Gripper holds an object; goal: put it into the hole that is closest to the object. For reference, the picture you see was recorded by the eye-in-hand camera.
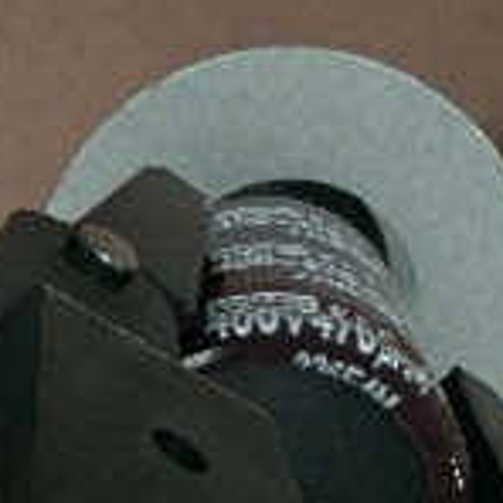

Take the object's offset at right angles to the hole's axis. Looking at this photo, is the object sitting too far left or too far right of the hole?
It's sitting too far left.
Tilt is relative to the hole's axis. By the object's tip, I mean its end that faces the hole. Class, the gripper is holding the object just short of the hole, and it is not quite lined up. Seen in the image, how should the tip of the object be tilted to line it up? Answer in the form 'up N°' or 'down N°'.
down 7.1°
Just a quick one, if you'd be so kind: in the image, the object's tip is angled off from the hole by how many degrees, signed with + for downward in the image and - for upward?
-7.1°
